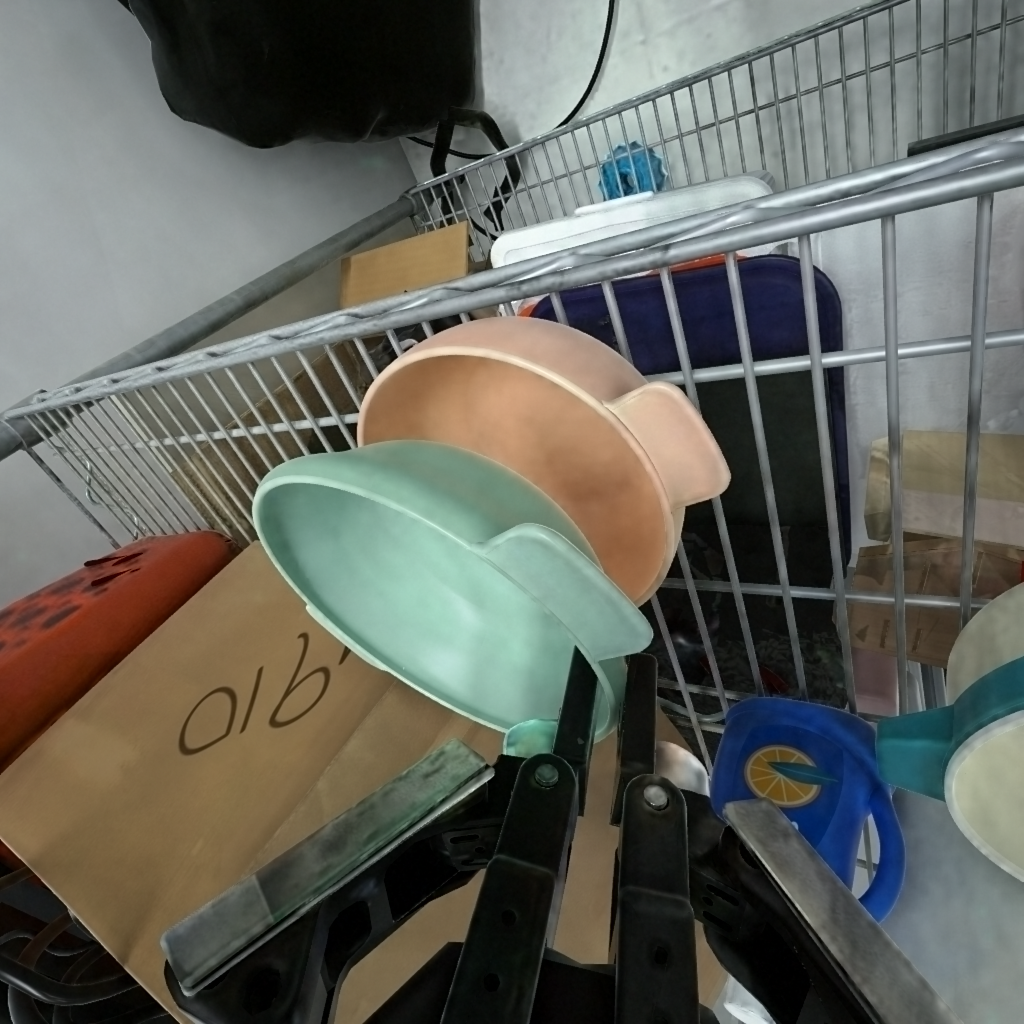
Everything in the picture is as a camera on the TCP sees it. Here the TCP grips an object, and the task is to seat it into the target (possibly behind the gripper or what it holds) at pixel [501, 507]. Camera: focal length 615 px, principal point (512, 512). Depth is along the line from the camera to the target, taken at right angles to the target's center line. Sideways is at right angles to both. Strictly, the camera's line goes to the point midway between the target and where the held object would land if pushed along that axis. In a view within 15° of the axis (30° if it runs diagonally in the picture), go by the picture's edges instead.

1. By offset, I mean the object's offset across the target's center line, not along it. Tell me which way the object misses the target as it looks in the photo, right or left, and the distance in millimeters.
Right, 1.3 millimeters

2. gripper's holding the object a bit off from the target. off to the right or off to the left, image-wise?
to the right

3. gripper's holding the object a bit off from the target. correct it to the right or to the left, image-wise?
to the left

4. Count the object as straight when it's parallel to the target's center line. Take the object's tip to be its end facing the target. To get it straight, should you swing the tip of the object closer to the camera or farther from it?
farther

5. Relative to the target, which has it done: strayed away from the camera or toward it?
toward

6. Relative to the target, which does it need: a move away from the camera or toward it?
away
